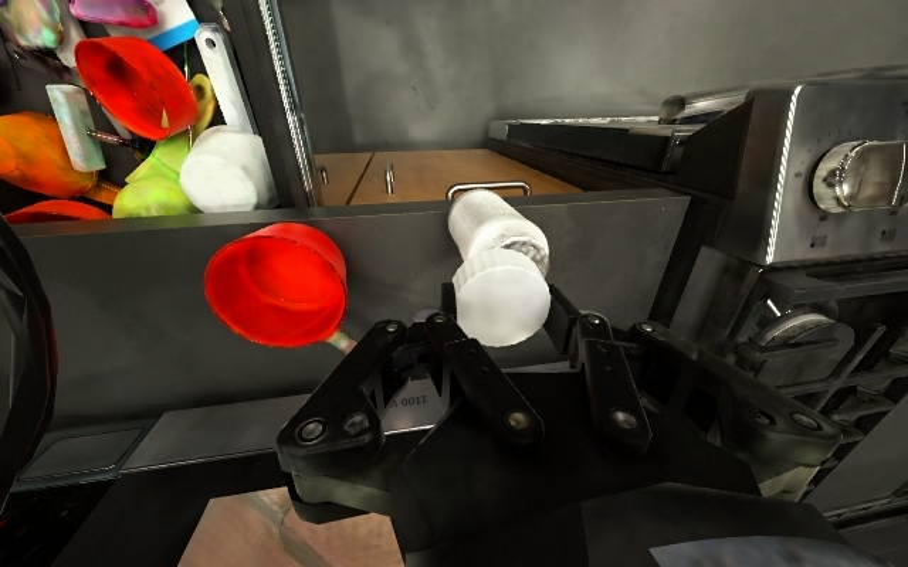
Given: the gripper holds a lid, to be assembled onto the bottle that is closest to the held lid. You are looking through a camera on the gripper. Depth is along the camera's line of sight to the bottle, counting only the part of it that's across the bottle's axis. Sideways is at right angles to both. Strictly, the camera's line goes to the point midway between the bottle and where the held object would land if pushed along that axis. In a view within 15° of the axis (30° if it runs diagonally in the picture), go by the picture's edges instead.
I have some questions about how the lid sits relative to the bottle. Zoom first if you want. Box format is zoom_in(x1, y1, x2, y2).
zoom_in(400, 190, 580, 370)
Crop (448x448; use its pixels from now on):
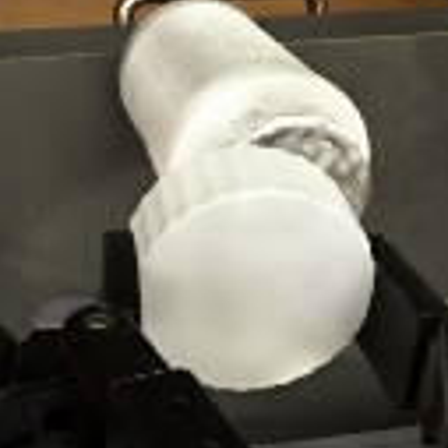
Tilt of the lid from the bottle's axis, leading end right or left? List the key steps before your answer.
Leading end at (238, 249)
10 mm back along its center line: (246, 274)
If it were straight, that would be at (251, 273)
The difference has a component of 4.9 px left
At about 4.72 px/mm, that's 4.9 / 4.72 = 1.0 mm
Its back end leans asin(1.0 / 10) = 6° that way, so its leading end points right
Final answer: right
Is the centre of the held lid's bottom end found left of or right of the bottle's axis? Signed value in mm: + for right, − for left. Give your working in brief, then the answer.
Leading end at (238, 249), bottle at (289, 199)
Gap along the axis ≈ 11.8 mm
Pushed straight on, it lands at (224, 224)
Its miss has a component of 68.2 px left
Scale that way ≈ 4.27 px/mm
Offset = 68.2 / 4.27 = 16.0 mm
Final answer: -16.0
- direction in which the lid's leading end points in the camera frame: [-0.05, -0.51, 0.86]
